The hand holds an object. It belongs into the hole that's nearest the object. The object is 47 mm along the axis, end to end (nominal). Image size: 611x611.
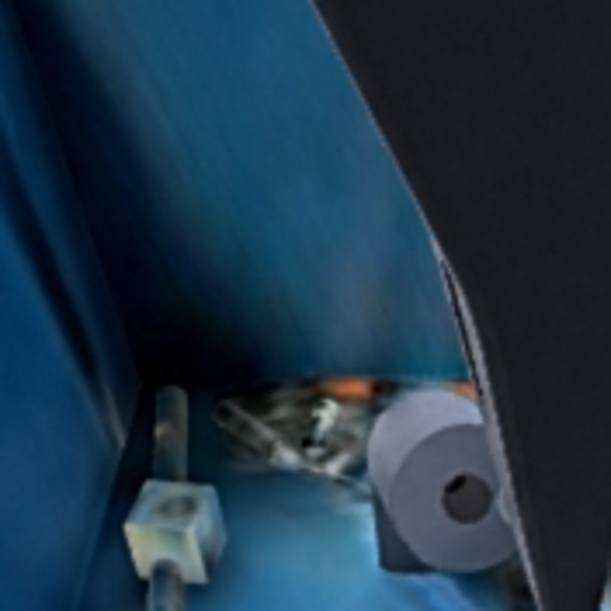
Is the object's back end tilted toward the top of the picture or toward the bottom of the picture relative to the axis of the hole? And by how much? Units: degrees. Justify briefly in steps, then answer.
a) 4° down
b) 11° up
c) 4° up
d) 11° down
Leading end at (521, 500)
30 mm back along its center line: (605, 564)
If it were straight, that would be at (609, 589)
The difference has a component of 24.8 px toward the top of the picture
At about 12.67 px/mm, that's 24.8 / 12.67 = 2.0 mm
Its back end leans asin(2.0 / 30) = 4° that way, so its leading end points toward the bottom of the picture
Answer: c
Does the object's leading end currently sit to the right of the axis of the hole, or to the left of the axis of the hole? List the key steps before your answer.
Leading end at (521, 500), hole at (467, 499)
Gap along the axis ≈ 25.2 mm
Pushed straight in, it lands at (475, 452)
Its miss has a component of 8.4 px to the right
Scale that way ≈ 8.2 px/mm
Offset = 8.4 / 8.2 = 1.0 mm
Answer: right
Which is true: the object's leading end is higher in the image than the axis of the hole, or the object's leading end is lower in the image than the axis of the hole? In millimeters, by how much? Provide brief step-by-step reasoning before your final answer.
Leading end at (521, 500), hole at (467, 499)
Gap along the axis ≈ 25.2 mm
Pushed straight in, it lands at (475, 452)
Its miss has a component of 46.0 px toward the top of the picture
Scale that way ≈ 8.23 px/mm
Offset = 46.0 / 8.23 = 5.6 mm
Answer: higher, 5.6 mm
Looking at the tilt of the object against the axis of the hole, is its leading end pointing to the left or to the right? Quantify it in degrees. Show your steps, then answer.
Leading end at (521, 500)
30 mm back along its center line: (605, 564)
If it were straight, that would be at (609, 589)
The difference has a component of 4.1 px to the left
At about 12.73 px/mm, that's 4.1 / 12.73 = 0.3 mm
Its back end leans asin(0.3 / 30) = 1° that way, so its leading end points to the right
Answer: right, 1°
